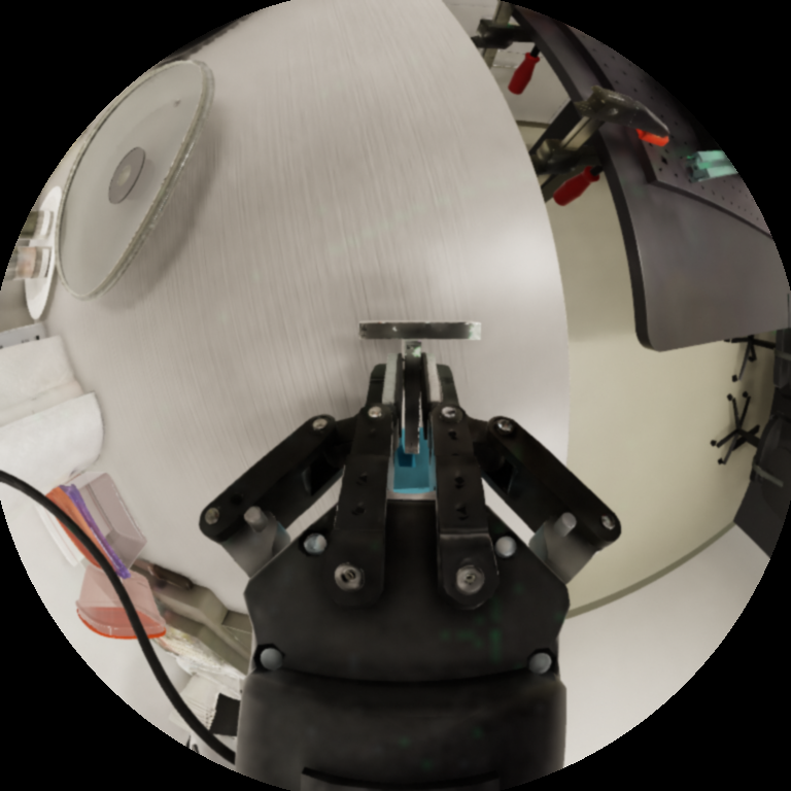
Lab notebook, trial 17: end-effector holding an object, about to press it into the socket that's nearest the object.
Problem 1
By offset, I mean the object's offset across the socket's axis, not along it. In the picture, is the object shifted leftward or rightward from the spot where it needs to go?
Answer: It's shifted rightward.
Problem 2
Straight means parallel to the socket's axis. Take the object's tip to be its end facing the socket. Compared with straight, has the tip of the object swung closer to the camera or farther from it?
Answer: closer
